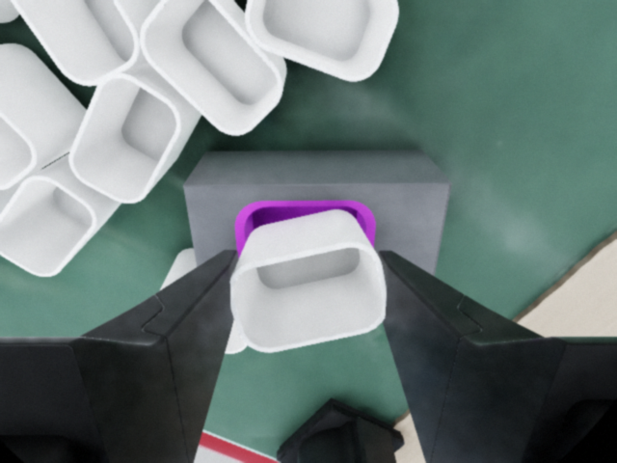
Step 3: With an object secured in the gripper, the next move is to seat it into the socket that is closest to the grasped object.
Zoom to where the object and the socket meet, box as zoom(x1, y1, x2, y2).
zoom(190, 170, 420, 400)
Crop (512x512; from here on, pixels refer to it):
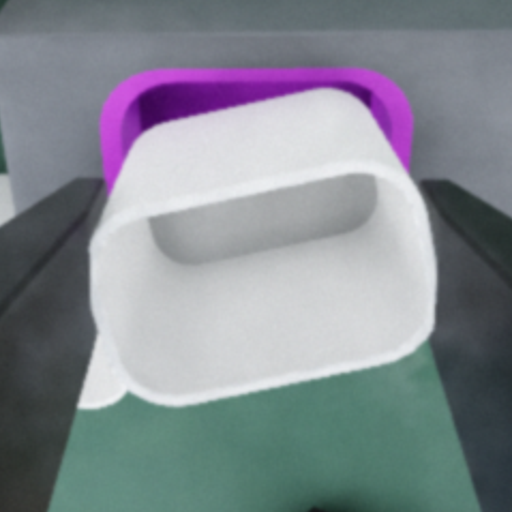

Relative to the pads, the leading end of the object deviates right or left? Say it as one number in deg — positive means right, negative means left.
-0.2

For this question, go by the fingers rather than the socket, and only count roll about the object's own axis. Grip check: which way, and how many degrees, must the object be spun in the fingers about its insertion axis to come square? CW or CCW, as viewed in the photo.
CW 13.2°

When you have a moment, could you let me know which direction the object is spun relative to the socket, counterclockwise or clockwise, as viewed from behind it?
Counterclockwise

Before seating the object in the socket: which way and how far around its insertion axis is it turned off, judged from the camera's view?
counterclockwise 12.2°

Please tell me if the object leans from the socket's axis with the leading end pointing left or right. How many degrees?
left, 0.6 degrees

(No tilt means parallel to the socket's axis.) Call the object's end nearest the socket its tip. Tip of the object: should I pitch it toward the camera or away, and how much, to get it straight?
Toward, 13.6°

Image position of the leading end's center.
[257, 181]

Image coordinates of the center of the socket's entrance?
[256, 162]

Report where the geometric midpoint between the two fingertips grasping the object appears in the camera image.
[247, 214]

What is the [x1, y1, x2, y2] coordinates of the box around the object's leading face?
[126, 87, 386, 270]

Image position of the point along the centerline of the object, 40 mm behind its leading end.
[263, 281]

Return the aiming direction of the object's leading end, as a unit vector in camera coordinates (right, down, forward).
[-0.02, -0.26, 0.96]

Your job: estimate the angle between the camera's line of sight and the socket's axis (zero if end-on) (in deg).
30.6 degrees

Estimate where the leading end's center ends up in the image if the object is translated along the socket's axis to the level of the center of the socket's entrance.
[257, 164]

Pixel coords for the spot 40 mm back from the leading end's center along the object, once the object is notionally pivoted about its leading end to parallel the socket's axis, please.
[262, 345]

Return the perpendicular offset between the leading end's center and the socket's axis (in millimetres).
0.2 mm
